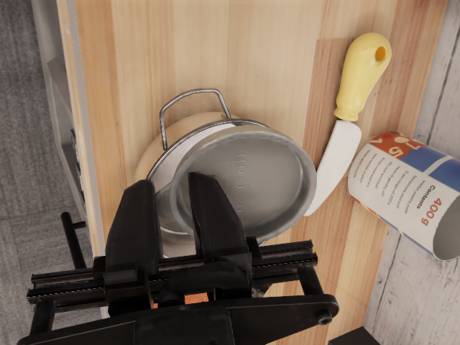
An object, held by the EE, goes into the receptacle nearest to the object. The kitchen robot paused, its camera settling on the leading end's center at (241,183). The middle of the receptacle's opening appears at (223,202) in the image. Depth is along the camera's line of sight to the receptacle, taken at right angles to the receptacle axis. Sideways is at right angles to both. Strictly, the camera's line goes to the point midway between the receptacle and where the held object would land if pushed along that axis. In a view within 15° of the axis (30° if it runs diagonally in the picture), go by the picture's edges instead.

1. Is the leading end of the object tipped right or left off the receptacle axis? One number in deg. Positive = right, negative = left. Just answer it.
19.5

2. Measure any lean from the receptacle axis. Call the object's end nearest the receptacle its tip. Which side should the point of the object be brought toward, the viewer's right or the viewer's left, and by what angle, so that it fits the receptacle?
The viewer's left, 19.5°

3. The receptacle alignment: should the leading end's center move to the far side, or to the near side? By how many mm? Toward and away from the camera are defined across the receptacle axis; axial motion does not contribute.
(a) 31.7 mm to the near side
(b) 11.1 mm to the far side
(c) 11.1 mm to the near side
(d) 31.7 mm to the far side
d

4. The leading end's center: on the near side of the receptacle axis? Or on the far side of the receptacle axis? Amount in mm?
31.7 mm to the near side
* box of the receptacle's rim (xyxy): [141, 124, 293, 270]
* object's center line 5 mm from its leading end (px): (243,190)
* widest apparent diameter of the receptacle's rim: 169 px
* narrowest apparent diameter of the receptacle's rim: 127 px
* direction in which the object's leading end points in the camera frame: [-0.15, -0.61, 0.78]
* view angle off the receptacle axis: 41.3 degrees
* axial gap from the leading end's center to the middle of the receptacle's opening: 35.0 mm
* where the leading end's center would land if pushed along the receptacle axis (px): (208,151)
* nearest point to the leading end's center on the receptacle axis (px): (254,237)
